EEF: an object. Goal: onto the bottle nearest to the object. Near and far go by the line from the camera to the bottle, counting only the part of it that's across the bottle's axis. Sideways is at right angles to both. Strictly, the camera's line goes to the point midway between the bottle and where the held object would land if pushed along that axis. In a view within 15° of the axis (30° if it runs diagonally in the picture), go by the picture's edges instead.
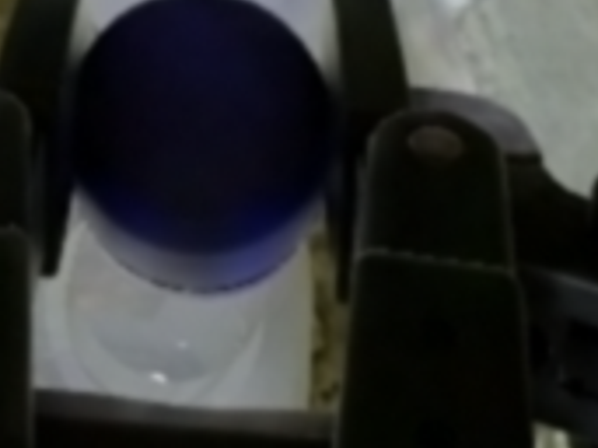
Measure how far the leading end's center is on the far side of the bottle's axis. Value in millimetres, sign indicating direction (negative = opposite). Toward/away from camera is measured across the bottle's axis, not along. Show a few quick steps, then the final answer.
Leading end at (199, 165), bottle at (171, 272)
Gap along the axis ≈ 22.7 mm
Pushed straight on, it lands at (173, 219)
Its miss has a component of 46.3 px farther from the camera
Scale that way ≈ 7.52 px/mm
Offset = 46.3 / 7.52 = 6.2 mm
Answer: 6.2

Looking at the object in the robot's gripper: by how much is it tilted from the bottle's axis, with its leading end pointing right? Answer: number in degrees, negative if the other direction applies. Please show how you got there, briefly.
Leading end at (199, 165)
20 mm back along its center line: (197, 103)
If it were straight, that would be at (227, 107)
The difference has a component of 28.3 px left
At about 9.27 px/mm, that's 28.3 / 9.27 = 3.1 mm
Its top leans asin(3.1 / 20) = 9° that way, so its leading end points right
Answer: 9

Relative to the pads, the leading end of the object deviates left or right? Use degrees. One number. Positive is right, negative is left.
1
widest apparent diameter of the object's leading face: 256 px
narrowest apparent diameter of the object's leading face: 250 px
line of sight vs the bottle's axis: 16°
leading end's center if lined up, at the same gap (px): (197, 223)
